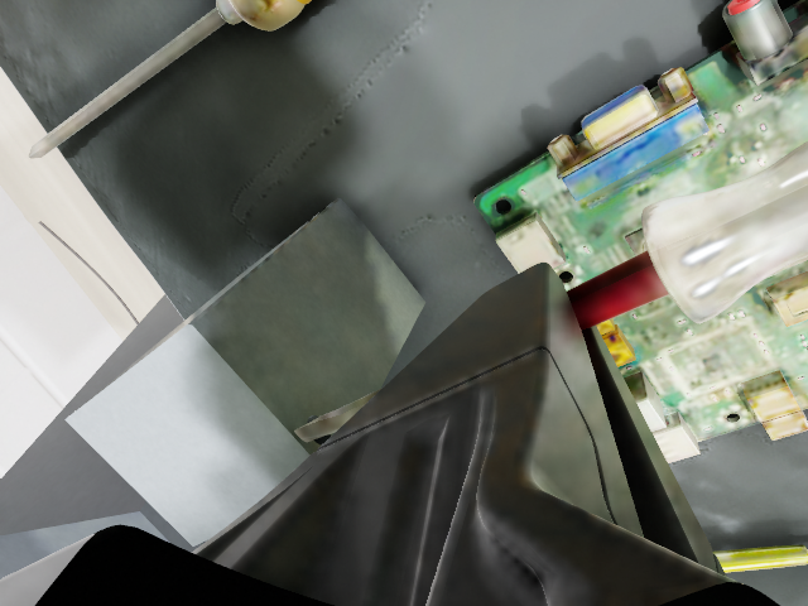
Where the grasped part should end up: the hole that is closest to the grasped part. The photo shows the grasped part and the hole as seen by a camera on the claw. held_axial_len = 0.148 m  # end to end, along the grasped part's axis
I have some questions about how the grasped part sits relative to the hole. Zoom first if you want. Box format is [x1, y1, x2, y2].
[240, 360, 370, 490]
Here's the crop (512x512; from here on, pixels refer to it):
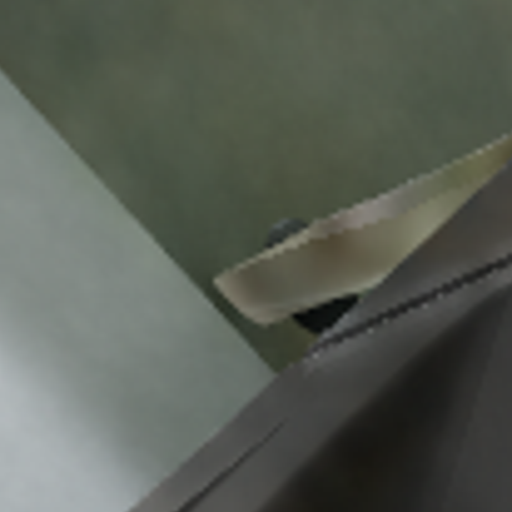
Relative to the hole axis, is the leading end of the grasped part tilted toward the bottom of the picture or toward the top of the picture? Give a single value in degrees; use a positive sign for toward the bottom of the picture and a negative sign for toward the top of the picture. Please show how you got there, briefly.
Leading end at (238, 302)
10 mm back along its center line: (394, 233)
If it were straight, that would be at (394, 218)
The difference has a component of 13.4 px toward the bottom of the picture
At about 23.68 px/mm, that's 13.4 / 23.68 = 0.6 mm
Its rear end leans asin(0.6 / 10) = 3° that way, so its leading end points toward the top of the picture
=> -3
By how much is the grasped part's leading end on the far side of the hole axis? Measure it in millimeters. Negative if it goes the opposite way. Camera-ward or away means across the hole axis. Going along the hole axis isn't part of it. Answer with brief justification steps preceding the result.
Leading end at (238, 302), hole at (311, 278)
Gap along the axis ≈ 0.6 mm
Pushed straight in, it lands at (228, 307)
Its miss has a component of 87.6 px to the near side
Scale that way ≈ 15.06 px/mm
Offset = 87.6 / 15.06 = 5.8 mm
=> -5.8
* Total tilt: 4°
